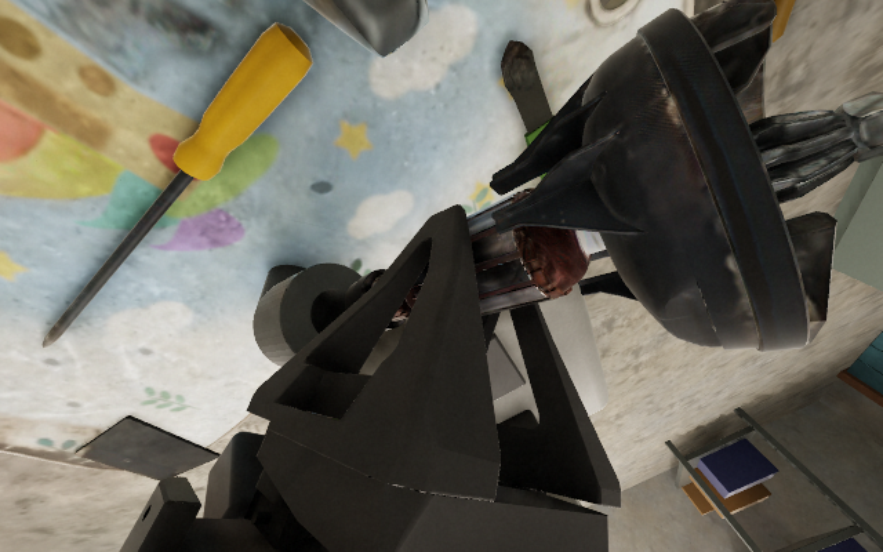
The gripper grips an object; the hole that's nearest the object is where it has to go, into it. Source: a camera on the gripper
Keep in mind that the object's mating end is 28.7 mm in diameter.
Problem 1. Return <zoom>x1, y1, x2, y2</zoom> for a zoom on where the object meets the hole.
<zoom>230, 180, 530, 480</zoom>
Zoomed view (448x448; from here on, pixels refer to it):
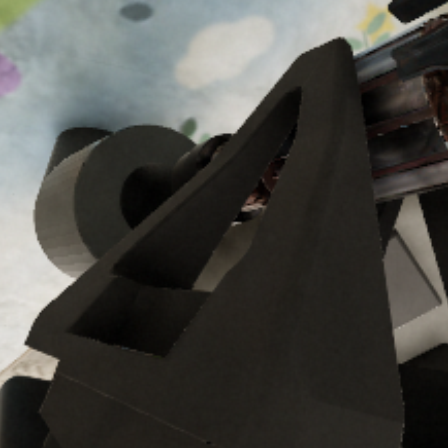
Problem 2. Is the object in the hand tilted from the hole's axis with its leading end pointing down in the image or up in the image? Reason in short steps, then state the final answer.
Leading end at [204, 188]
50 mm back along its center line: [311, 150]
If it were straight, that would be at [310, 159]
The difference has a component of 9.1 px up in the image
At about 3.72 px/mm, that's 9.1 / 3.72 = 2.4 mm
Its rear end leans asin(2.4 / 50) = 3° that way, so its leading end points down in the image
=> Down
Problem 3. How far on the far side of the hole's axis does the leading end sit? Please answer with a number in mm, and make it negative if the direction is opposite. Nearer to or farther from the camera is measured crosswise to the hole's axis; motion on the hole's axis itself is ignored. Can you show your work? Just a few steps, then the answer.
Leading end at [204, 188], hole at [158, 200]
Gap along the axis ≈ 31.6 mm
Pushed straight in, it lands at [157, 200]
Its miss has a component of 1.1 px toward the camera
Scale that way ≈ 2.42 px/mm
Offset = 1.1 / 2.42 = 0.5 mm
=> -0.5
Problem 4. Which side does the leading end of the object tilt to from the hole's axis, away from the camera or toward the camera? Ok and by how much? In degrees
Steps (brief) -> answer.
If it were straight, the object would be seen about 35° from end-on
It's seen about 36° from end-on
Its rear end leans 36 - 35 = 1° away from the camera, so its leading end points toward the camera
=> 1 deg toward
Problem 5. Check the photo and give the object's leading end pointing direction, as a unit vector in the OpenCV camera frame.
[-0.73, 0.27, 0.63]
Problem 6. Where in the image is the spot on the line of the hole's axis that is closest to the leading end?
[205, 188]
